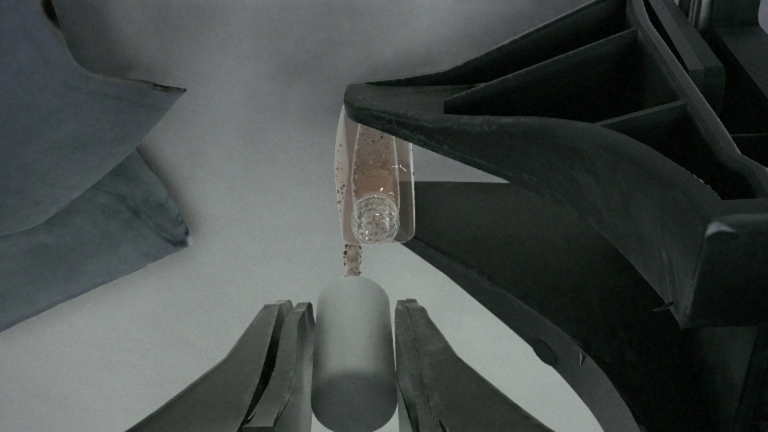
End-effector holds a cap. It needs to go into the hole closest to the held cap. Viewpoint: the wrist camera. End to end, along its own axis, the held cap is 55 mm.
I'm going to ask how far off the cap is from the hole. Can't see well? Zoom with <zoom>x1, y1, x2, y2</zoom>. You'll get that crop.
<zoom>230, 150, 410, 330</zoom>
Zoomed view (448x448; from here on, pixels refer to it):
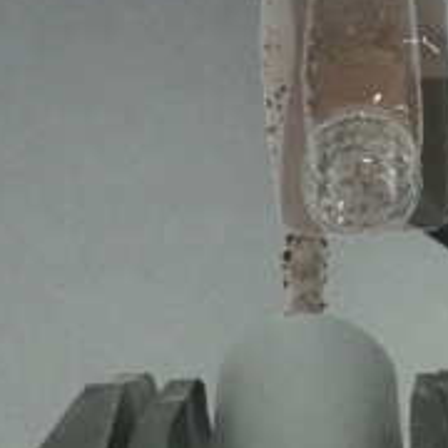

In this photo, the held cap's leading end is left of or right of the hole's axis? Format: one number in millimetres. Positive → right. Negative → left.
-5.0

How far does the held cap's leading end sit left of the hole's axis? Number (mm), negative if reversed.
5.0
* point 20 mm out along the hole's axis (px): (353, 329)
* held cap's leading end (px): (304, 243)

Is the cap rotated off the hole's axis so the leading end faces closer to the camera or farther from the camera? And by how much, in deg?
farther, 8 deg

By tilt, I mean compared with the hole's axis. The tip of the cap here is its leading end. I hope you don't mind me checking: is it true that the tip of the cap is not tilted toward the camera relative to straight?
Yes
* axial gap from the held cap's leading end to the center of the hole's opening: 10.7 mm

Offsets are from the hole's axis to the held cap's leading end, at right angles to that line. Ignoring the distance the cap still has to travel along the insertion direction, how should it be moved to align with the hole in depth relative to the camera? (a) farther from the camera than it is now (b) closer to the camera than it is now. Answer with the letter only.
a

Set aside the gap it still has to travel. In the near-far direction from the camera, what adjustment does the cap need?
Move it farther from the camera.
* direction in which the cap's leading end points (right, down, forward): [-0.04, -0.45, 0.89]
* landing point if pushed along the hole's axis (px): (310, 178)
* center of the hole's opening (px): (360, 200)
